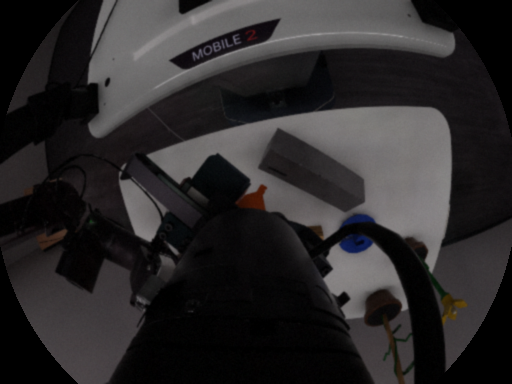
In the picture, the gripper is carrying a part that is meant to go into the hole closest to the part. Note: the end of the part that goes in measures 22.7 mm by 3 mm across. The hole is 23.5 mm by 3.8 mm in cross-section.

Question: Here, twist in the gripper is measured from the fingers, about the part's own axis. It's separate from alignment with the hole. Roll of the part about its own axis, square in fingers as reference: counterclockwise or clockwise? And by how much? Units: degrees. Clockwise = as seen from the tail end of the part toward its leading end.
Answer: counterclockwise, 12°
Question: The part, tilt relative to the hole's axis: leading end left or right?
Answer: right
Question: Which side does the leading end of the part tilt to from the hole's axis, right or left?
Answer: right
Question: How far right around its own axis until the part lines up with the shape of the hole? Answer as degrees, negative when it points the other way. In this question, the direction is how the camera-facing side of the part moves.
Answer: 5
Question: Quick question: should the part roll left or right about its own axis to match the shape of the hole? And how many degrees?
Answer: right, 5°
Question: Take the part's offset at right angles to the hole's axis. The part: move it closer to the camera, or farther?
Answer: Closer
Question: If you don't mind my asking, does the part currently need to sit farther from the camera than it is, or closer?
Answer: closer
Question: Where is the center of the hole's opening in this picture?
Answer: (277,171)
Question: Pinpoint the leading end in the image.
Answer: (264,186)
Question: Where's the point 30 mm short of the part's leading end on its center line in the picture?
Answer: (251,206)
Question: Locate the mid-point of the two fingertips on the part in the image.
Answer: (249,208)
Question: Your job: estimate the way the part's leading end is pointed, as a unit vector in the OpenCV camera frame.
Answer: [0.45, -0.71, 0.54]
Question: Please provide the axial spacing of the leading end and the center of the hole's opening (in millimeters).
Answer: 23 mm
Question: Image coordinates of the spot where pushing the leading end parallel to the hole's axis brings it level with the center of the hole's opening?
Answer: (269,170)
